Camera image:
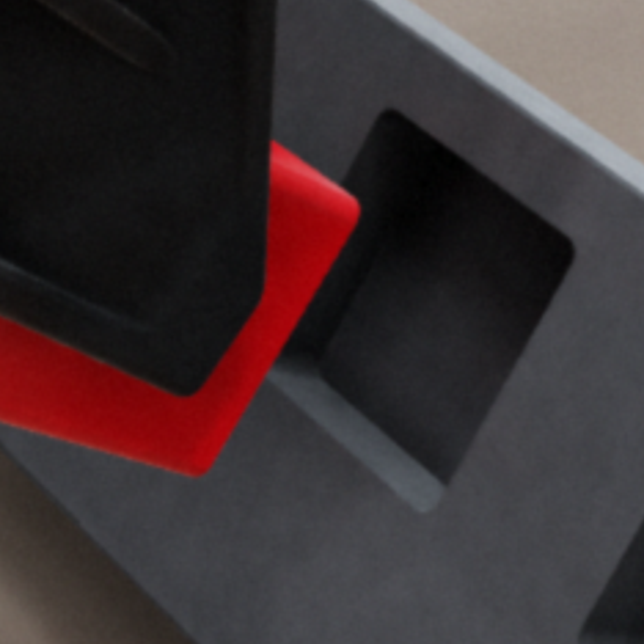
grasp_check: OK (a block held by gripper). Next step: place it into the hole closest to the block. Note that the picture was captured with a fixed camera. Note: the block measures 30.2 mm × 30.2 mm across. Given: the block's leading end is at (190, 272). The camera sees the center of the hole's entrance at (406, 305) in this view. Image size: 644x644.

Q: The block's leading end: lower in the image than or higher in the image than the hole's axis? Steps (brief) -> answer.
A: Leading end at (190, 272), hole at (406, 305)
Gap along the axis ≈ 31.3 mm
Pushed straight in, it lands at (399, 321)
Its miss has a component of 16.8 px down in the image
Scale that way ≈ 9.48 px/mm
Offset = 16.8 / 9.48 = 1.8 mm
Answer: Lower
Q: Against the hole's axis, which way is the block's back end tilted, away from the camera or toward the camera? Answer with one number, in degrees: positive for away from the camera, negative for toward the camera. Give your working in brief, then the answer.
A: Leading end at (190, 272)
10 mm back along its center line: (119, 245)
If it were straight, that would be at (113, 255)
The difference has a component of 2.6 px toward the camera
At about 7.41 px/mm, that's 2.6 / 7.41 = 0.4 mm
Its back end leans asin(0.4 / 10) = 2° that way, so its leading end points away from the camera
Answer: -2
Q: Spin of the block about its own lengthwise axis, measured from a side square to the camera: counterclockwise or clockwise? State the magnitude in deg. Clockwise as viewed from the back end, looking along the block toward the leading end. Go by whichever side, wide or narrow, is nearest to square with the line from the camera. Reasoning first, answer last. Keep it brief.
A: Across its leading end, its midline runs from (109, 407) to (270, 138)
Square to the camera, that would run from (130, 420) to (248, 127)
So it's rolled about 12° clockwise
Answer: Clockwise, 12°
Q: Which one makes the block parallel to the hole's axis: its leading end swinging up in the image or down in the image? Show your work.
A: Leading end at (190, 272)
10 mm back along its center line: (119, 245)
If it were straight, that would be at (113, 255)
The difference has a component of 10.5 px up in the image
At about 10.78 px/mm, that's 10.5 / 10.78 = 1.0 mm
Its back end leans asin(1.0 / 10) = 6° that way, so its leading end points down in the image
Answer: Up
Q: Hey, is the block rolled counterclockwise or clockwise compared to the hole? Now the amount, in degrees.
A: Counterclockwise, 2°
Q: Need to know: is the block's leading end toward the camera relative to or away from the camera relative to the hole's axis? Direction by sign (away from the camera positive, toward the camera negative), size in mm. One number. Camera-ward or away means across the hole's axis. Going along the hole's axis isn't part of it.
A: 0.4
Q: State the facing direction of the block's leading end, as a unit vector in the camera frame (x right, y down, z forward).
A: [0.51, 0.28, 0.81]
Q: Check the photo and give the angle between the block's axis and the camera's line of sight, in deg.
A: 44°
